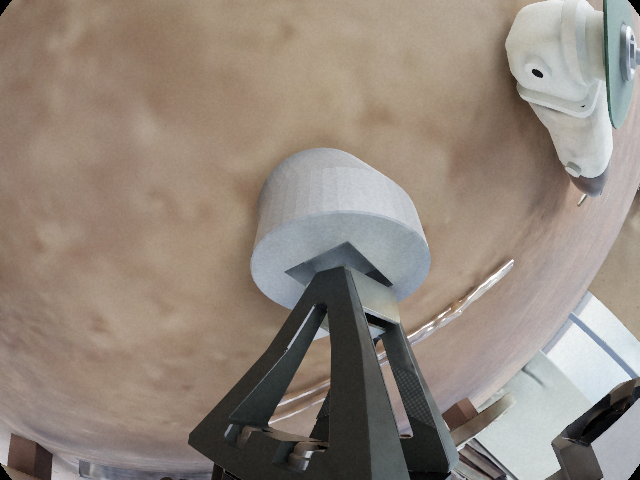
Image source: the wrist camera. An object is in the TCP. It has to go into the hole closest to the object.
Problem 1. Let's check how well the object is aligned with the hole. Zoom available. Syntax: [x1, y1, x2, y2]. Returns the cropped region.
[260, 190, 450, 380]
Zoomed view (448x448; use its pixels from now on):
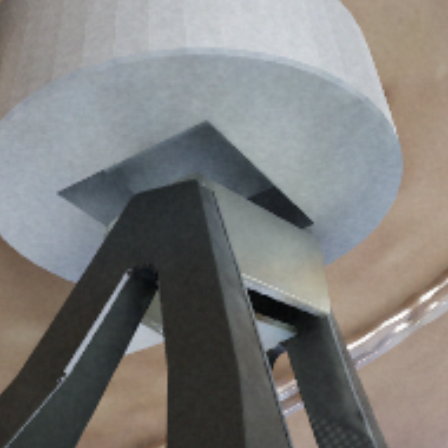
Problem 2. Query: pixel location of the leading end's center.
(213, 228)
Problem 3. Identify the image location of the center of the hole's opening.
(191, 210)
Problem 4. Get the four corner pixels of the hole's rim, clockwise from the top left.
(55, 192), (206, 119), (315, 223), (180, 273)
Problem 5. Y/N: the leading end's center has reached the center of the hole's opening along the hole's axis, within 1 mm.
Yes
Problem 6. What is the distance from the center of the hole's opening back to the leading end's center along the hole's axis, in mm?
1
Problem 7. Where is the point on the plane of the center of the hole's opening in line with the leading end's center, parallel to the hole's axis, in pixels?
(212, 225)
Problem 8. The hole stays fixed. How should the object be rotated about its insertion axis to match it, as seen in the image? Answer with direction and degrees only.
clockwise 11 degrees
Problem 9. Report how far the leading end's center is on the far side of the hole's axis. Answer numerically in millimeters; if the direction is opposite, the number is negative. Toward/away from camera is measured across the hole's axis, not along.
5
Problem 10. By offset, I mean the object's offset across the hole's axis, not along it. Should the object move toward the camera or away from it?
toward
